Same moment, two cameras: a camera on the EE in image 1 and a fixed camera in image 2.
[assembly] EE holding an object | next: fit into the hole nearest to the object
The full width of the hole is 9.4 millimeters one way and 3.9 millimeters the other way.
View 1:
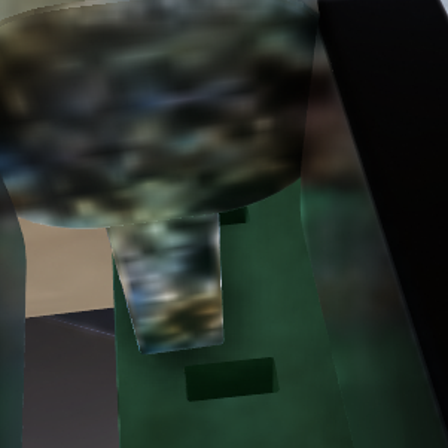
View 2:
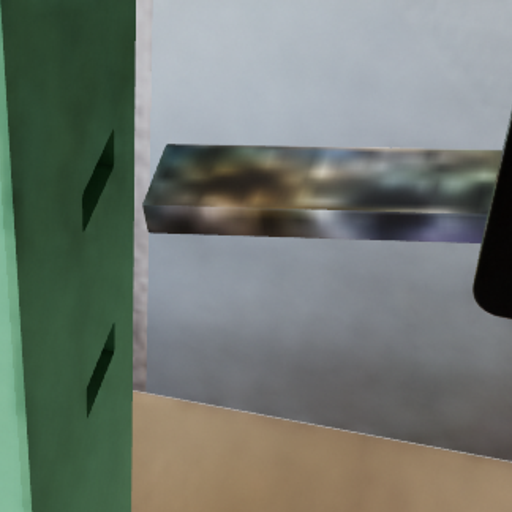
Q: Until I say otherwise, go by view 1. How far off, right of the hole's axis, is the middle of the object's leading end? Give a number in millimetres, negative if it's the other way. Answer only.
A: -4.7
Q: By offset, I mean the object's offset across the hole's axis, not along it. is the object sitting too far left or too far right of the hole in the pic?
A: too far left
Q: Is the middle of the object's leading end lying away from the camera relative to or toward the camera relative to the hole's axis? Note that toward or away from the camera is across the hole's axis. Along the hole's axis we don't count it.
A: away
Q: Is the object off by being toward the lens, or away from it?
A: Away from the lens, 3.2 mm.
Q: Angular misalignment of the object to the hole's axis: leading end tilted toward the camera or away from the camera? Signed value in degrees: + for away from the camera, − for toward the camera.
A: 11
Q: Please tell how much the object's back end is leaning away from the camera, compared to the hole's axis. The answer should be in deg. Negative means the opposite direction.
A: -11
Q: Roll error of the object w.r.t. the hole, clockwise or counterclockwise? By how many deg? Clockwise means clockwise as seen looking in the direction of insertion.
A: 2° counterclockwise
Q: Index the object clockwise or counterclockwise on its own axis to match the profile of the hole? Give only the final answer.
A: clockwise
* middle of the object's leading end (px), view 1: (180, 335)
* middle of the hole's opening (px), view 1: (230, 379)
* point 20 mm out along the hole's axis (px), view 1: (225, 266)
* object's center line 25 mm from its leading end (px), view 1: (165, 225)
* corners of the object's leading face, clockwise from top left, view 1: (137, 326), (219, 315), (224, 344), (140, 355)
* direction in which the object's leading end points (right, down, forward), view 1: [0.06, 0.56, 0.83]
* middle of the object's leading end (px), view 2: (156, 187)
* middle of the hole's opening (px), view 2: (98, 180)
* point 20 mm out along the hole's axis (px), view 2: (338, 225)
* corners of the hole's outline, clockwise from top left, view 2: (114, 126), (114, 165), (82, 234), (82, 195)
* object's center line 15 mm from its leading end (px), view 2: (330, 192)
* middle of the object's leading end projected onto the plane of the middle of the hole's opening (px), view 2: (113, 179)
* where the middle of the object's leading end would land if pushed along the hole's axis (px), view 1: (182, 354)
